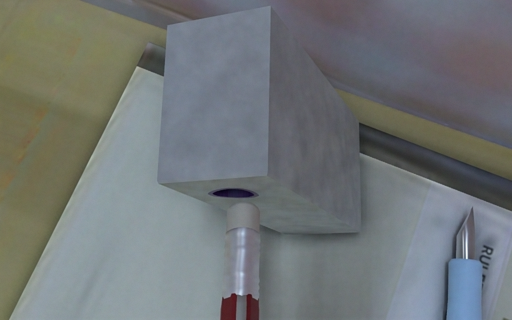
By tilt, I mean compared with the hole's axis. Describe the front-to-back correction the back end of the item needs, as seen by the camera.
Leaning away from the camera
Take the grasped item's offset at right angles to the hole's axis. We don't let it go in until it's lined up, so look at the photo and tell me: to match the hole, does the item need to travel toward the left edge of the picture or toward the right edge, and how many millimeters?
Toward the left edge, 2 mm
